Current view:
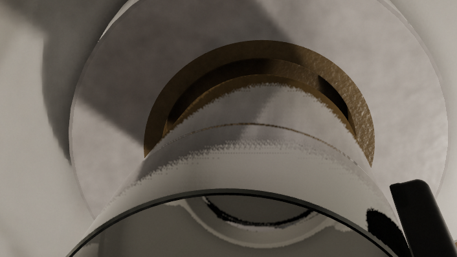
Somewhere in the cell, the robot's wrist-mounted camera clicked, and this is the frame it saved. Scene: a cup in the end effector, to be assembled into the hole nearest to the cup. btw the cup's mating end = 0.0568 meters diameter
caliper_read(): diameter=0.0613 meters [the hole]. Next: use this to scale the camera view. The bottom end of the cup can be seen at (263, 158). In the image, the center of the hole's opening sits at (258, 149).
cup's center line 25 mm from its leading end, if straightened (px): (266, 202)
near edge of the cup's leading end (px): (258, 78)
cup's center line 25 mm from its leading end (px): (258, 195)
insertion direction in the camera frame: [0.02, -0.34, 0.94]
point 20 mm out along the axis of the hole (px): (260, 181)
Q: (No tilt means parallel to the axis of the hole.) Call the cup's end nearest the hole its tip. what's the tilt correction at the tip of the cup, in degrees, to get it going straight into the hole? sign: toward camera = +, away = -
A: +5°
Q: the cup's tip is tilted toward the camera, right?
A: no
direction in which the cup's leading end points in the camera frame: [0.10, -0.27, 0.96]
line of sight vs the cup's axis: 23°
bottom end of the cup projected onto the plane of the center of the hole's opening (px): (261, 136)
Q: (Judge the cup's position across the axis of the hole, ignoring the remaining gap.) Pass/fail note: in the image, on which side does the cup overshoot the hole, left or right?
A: Right
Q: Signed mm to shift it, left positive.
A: 1 mm
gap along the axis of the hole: 15 mm
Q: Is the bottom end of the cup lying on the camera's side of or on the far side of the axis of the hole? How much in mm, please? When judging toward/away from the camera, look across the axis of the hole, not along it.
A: 5 mm to the camera's side
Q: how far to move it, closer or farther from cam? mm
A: farther, 5 mm
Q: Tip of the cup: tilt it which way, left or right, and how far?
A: 4° to the left
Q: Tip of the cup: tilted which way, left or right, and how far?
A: 4° to the right
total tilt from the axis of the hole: 6°
